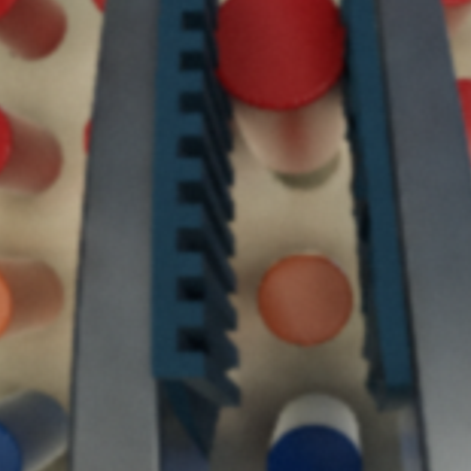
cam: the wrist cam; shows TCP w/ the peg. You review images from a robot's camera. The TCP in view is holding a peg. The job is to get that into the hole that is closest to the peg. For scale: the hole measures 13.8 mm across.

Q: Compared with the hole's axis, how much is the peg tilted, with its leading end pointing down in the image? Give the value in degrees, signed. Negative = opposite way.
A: 5
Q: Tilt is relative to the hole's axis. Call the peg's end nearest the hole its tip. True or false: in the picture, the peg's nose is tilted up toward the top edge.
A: False
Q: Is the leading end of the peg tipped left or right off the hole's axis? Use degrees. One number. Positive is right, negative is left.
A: 0
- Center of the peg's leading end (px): [294, 125]
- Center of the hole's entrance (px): [301, 152]
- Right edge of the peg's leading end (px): [345, 126]
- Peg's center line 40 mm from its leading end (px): [278, 41]
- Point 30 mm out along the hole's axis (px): [295, 132]
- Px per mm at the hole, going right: 5.4
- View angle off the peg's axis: 13 deg
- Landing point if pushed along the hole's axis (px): [302, 152]
